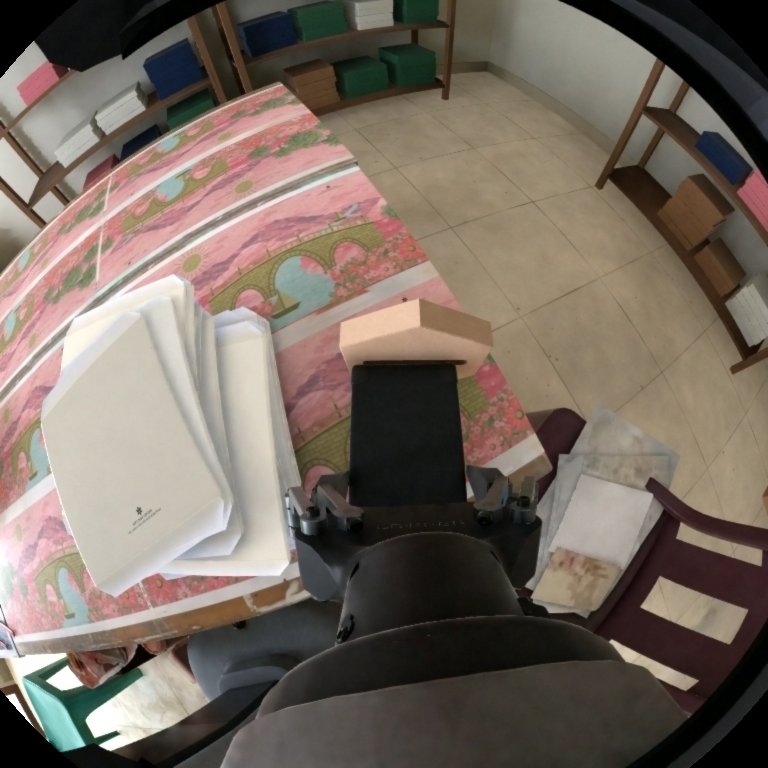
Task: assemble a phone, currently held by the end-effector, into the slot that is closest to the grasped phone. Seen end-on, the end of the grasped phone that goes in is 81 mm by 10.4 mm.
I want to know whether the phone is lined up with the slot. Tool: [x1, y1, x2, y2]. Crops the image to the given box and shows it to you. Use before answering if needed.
[280, 260, 520, 500]
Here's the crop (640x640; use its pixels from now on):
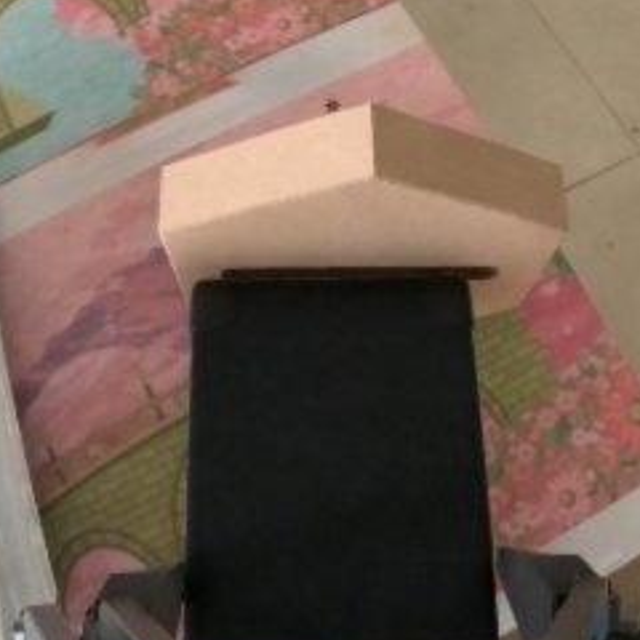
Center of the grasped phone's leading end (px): (330, 279)
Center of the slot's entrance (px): (360, 273)
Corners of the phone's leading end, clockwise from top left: (193, 275), (465, 269), (461, 283), (196, 288)
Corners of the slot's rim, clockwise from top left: (218, 268), (503, 266), (495, 279), (221, 282)
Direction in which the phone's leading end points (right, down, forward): [-0.01, -0.89, 0.45]
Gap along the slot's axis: 2 mm
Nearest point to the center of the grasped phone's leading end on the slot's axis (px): (361, 279)
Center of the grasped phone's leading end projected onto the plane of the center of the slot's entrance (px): (330, 273)
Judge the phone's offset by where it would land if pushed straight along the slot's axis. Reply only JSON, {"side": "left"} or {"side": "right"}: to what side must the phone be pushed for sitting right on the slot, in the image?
{"side": "right"}
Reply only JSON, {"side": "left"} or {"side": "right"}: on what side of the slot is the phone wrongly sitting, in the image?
{"side": "left"}
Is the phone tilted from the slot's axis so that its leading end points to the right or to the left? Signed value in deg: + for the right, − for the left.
-1.4
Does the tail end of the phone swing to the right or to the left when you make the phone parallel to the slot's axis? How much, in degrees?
Left, 1.4 degrees
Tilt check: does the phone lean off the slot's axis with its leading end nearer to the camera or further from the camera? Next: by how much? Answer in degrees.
Further, 9.3 degrees
